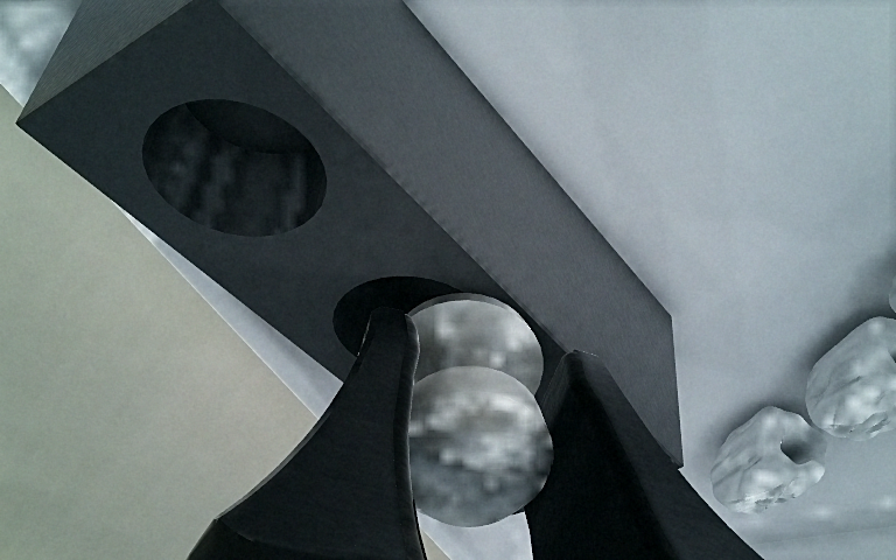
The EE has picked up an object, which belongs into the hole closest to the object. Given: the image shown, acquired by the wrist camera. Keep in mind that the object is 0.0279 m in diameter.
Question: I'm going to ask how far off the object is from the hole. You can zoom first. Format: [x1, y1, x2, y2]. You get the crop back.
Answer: [240, 100, 700, 560]
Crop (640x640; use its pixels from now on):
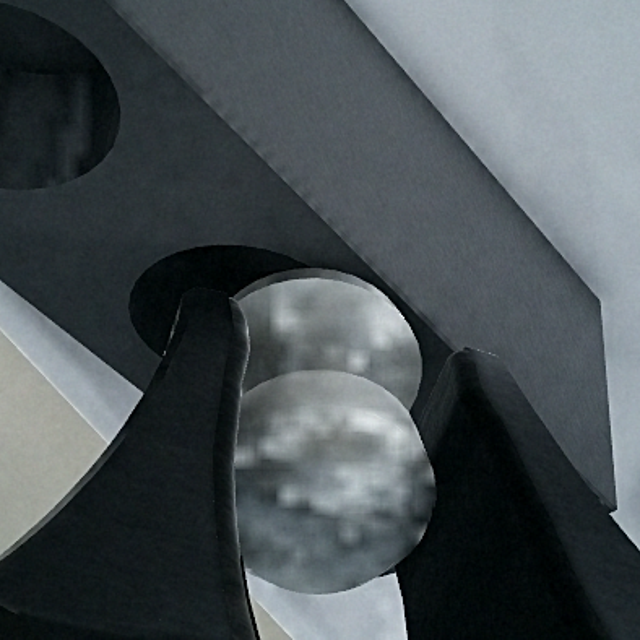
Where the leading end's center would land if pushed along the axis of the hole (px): [310, 324]

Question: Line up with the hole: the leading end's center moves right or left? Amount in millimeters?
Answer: Left, 9.3 mm

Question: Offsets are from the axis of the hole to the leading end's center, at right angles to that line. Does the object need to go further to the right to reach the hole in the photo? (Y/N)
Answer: N

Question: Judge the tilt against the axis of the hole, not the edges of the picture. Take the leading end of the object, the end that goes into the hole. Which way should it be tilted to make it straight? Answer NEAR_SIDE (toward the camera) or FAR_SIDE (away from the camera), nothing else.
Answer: NEAR_SIDE

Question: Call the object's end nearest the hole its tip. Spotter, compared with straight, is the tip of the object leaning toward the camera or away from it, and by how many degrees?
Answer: Away from the camera, 19°
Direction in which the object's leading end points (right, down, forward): [-0.03, -0.51, 0.86]

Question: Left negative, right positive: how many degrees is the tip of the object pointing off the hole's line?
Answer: -5°

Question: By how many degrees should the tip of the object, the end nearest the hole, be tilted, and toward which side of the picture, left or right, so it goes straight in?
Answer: 5° to the right
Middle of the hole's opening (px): [238, 318]
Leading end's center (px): [308, 355]
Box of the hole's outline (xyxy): [129, 245, 349, 383]
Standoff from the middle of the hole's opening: 5.0 mm
